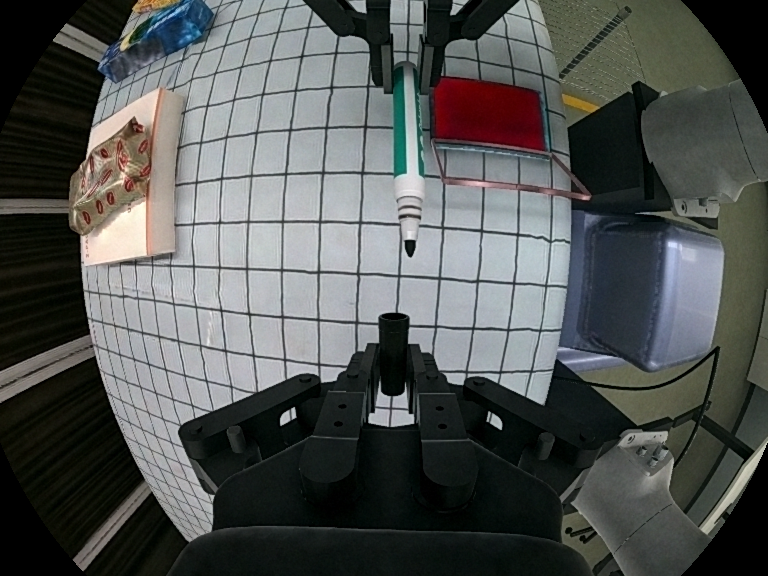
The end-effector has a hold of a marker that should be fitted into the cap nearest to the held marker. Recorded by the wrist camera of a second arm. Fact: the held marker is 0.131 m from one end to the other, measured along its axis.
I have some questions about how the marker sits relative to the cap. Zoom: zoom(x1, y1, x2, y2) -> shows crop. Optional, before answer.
zoom(270, 160, 460, 350)
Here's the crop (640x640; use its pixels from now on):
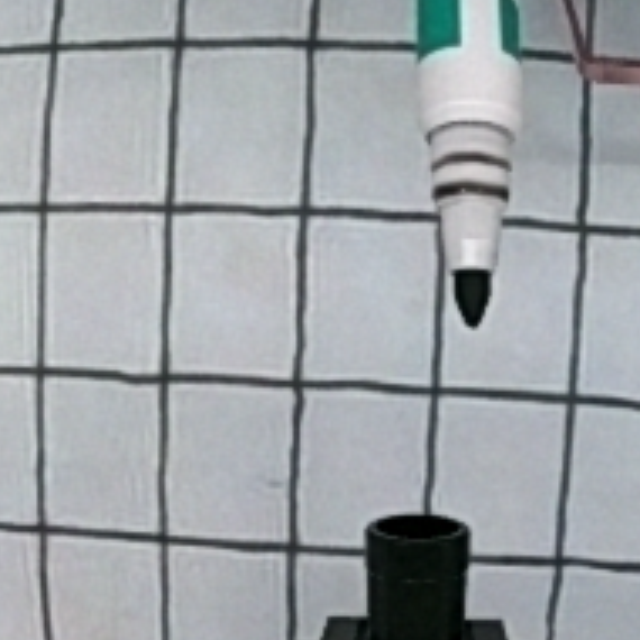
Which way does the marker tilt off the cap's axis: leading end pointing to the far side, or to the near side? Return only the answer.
Near side
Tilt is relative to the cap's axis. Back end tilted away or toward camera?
away
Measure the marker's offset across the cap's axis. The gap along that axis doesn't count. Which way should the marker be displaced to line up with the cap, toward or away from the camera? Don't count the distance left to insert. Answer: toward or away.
away
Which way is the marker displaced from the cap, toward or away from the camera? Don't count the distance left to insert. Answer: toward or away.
toward
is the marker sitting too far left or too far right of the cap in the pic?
too far right
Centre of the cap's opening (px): (417, 526)
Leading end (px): (472, 327)
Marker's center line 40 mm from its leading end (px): (468, 75)
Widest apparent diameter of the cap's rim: 84 px
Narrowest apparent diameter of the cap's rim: 23 px
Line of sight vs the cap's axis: 74 degrees
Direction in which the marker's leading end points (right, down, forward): [-0.01, 0.99, -0.11]
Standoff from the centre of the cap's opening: 30.3 mm
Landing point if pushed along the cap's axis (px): (468, 533)
